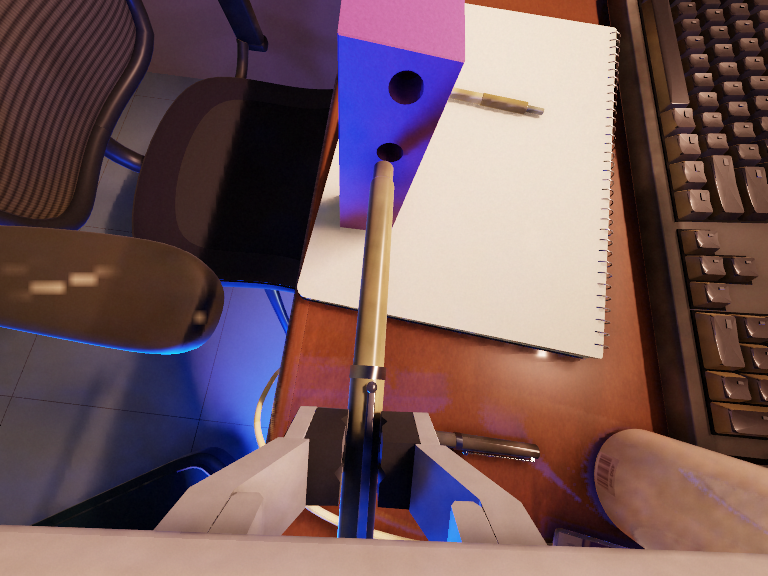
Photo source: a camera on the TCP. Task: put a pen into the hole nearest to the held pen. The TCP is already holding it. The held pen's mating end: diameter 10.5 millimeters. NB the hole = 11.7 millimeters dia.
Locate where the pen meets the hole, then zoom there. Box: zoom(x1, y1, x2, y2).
zoom(340, 140, 470, 270)
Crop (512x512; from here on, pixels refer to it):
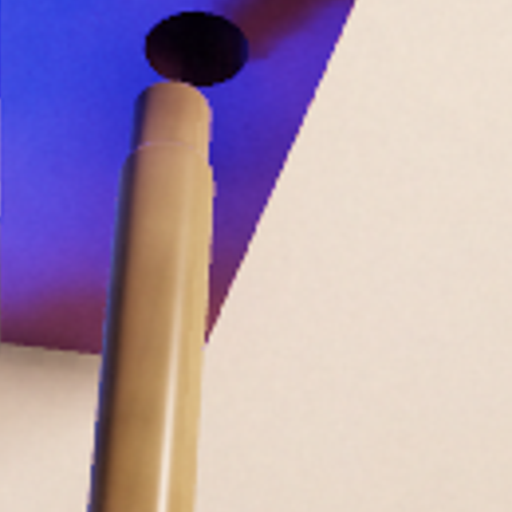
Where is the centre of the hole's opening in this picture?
(196, 51)
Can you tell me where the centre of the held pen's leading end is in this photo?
(171, 108)
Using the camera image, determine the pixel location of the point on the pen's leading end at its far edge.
(170, 137)
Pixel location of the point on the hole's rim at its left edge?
(143, 47)
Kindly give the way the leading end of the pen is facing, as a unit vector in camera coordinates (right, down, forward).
[0.06, -0.94, 0.34]
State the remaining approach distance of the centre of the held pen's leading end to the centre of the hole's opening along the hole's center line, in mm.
5 mm
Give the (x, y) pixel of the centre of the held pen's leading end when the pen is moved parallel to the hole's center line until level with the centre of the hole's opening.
(173, 74)
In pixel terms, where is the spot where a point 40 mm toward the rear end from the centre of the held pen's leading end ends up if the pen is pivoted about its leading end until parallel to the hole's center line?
(149, 439)
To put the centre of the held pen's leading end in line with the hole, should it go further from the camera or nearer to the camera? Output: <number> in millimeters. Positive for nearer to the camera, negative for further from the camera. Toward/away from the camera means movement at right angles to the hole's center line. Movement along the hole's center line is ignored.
+4
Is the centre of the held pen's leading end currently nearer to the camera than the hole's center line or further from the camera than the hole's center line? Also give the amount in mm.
Further, 4 mm
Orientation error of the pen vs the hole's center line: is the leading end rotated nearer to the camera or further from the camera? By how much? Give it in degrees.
Further, 7 degrees
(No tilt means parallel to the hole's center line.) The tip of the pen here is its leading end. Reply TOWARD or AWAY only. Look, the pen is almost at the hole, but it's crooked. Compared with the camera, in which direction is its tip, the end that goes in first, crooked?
AWAY
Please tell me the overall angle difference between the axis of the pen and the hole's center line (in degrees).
7 degrees
